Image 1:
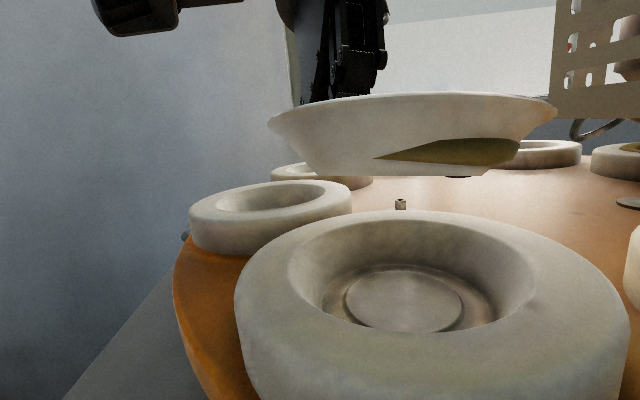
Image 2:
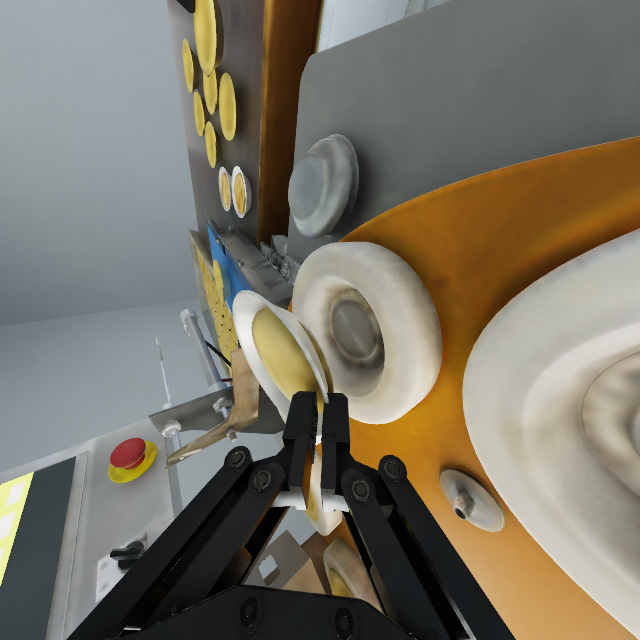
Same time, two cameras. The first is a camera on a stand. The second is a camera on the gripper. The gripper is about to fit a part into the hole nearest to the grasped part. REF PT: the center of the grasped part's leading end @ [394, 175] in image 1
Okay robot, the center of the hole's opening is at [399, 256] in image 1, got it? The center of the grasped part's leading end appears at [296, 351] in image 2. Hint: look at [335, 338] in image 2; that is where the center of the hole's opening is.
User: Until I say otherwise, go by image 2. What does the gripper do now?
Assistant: Swing the part's tail end 12 degrees up in the image, pivoting on its leading end. Then slide it straight in.
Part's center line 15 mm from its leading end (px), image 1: [395, 124]
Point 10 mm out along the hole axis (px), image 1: [398, 227]
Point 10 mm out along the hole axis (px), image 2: [321, 342]
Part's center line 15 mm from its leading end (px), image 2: [271, 366]
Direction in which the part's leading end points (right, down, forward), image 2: [0.72, -0.40, 0.57]
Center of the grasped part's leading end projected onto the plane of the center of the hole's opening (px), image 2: [336, 338]
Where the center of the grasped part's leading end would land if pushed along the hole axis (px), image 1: [397, 255]
